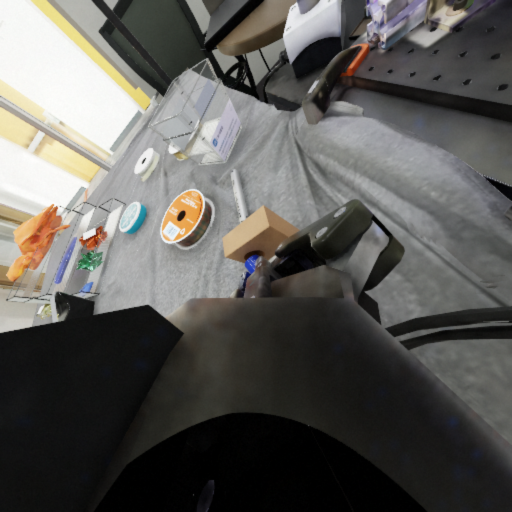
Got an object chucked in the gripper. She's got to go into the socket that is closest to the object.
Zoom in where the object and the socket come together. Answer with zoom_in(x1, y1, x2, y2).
zoom_in(190, 230, 290, 330)
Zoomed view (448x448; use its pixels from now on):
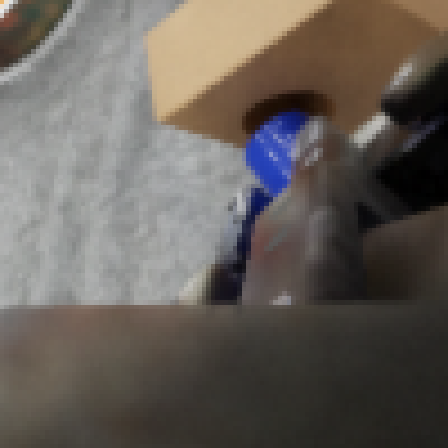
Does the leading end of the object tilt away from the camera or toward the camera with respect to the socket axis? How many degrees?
4.6° away
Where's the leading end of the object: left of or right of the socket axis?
left
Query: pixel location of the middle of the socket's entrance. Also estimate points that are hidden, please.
(289, 116)
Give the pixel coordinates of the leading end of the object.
(277, 139)
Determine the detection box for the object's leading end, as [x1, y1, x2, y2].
[243, 110, 309, 168]
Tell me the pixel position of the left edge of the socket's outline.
(242, 127)
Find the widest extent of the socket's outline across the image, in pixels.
96
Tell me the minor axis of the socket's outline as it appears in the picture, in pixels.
46
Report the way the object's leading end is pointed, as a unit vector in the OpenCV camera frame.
[-0.56, -0.66, 0.50]
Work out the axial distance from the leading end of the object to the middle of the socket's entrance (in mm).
5
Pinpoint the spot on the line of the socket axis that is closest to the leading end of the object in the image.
(294, 138)
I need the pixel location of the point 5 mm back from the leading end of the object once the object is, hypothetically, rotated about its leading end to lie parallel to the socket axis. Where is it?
(281, 160)
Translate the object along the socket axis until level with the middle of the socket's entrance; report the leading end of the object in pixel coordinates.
(272, 117)
